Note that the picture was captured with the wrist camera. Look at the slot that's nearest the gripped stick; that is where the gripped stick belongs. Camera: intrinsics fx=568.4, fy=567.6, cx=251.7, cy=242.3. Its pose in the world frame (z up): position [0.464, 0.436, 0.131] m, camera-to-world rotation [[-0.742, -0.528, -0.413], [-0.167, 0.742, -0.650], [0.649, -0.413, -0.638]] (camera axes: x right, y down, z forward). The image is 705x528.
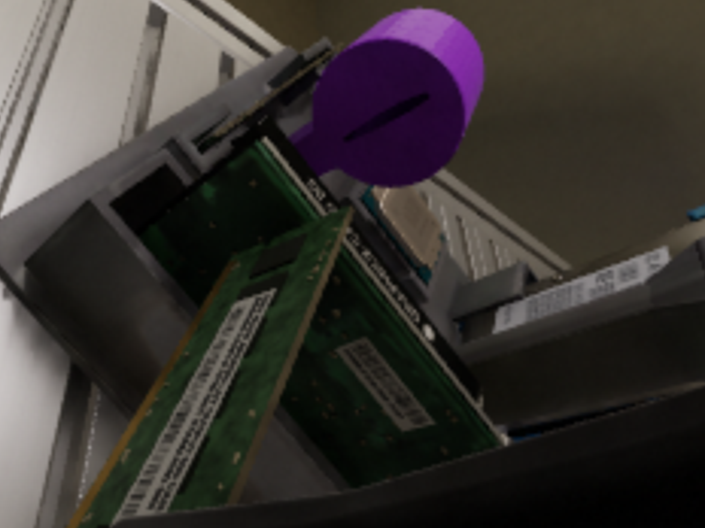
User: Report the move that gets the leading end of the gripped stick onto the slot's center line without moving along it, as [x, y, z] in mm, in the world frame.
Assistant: [-3.1, 1.2, -6.8]

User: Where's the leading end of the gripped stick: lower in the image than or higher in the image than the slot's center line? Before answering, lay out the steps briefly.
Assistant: Leading end at (288, 235), slot at (383, 118)
Gap along the axis ≈ 89.5 mm
Pushed straight in, it lands at (394, 98)
Its miss has a component of 21.6 px toward the top of the picture
Scale that way ≈ 3.02 px/mm
Offset = 21.6 / 3.02 = 7.2 mm
Final answer: Higher

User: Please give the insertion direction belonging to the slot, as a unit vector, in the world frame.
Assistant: [-0.36, -0.93, 0.00]

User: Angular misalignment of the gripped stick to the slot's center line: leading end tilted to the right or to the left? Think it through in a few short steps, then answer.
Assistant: Leading end at (288, 235)
50 mm back along its center line: (174, 454)
If it were straight, that would be at (145, 420)
The difference has a component of 25.1 px to the right
At about 6.86 px/mm, that's 25.1 / 6.86 = 3.7 mm
Its rear end leans asin(3.7 / 50) = 4° that way, so its leading end points to the left
Final answer: Left

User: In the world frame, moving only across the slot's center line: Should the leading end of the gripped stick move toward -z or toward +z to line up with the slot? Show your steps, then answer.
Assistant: Move to the right ≈ -2.6 mm, along [-0.65, 0.25, 0.72]
Move toward the bottom of the picture ≈ 7.1 mm, along [-0.67, 0.26, -0.70]
z: -2.6 × 0.72 + 7.1 × -0.7 = -6.8 mm
Final answer: -z

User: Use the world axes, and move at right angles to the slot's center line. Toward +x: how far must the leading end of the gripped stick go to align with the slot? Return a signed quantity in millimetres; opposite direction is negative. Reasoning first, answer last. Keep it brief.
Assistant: Move to the right ≈ -2.6 mm, along [-0.65, 0.25, 0.72]
Move toward the bottom of the picture ≈ 7.1 mm, along [-0.67, 0.26, -0.70]
x: -2.6 × -0.65 + 7.1 × -0.67 = -3.1 mm
Final answer: -3.1

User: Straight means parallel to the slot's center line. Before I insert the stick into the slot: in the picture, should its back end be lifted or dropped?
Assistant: Lifted

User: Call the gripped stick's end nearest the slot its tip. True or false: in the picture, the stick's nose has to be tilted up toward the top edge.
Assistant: False
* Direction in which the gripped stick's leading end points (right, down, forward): [0.36, -0.60, 0.71]
